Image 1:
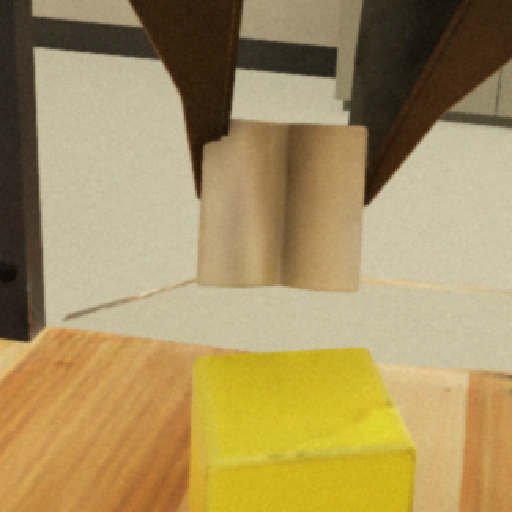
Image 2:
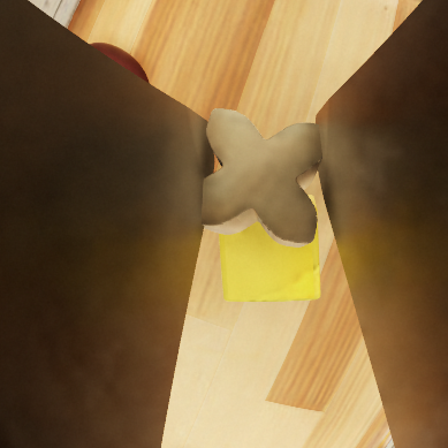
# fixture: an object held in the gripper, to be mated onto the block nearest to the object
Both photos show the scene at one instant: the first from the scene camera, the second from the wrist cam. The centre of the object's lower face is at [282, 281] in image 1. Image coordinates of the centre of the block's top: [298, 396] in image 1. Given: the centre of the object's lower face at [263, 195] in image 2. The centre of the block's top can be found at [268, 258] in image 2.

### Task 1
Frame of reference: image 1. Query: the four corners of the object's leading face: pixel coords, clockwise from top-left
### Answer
[194, 286], [214, 270], [356, 276], [359, 293]

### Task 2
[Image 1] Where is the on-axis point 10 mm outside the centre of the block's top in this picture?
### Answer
[301, 334]

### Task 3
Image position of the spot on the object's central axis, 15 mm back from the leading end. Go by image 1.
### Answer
[286, 187]

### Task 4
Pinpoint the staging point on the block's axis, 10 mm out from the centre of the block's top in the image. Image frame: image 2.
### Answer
[266, 269]

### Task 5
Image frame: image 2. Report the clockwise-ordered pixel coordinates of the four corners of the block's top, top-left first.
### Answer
[216, 210], [316, 207], [320, 300], [223, 302]

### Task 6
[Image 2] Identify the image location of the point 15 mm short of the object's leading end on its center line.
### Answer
[260, 183]

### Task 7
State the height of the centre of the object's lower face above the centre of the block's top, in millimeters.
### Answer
9.2

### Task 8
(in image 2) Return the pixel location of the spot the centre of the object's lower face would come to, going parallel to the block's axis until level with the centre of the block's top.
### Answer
[265, 191]

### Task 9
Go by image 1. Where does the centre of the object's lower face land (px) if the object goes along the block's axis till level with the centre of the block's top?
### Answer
[279, 332]

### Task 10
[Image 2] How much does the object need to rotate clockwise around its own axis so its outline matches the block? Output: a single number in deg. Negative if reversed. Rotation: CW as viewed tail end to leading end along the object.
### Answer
-13

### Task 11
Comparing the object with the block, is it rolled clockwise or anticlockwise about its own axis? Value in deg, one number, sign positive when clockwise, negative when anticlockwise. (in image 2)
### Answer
13

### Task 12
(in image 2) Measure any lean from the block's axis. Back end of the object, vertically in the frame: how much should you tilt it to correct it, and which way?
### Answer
18°, down

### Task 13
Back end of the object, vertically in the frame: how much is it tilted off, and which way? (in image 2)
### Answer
18°, up

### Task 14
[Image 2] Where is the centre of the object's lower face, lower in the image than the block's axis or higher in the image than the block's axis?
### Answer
higher

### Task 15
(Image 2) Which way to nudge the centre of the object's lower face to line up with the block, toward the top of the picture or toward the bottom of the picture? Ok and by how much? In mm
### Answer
20.1 mm down

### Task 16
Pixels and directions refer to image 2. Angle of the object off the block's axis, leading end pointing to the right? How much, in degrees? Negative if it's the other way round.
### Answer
-2

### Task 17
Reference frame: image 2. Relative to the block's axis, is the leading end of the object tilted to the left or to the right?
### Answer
left

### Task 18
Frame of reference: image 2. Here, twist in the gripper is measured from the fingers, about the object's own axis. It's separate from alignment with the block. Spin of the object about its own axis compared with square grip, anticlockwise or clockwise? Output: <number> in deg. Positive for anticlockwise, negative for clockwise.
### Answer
-13
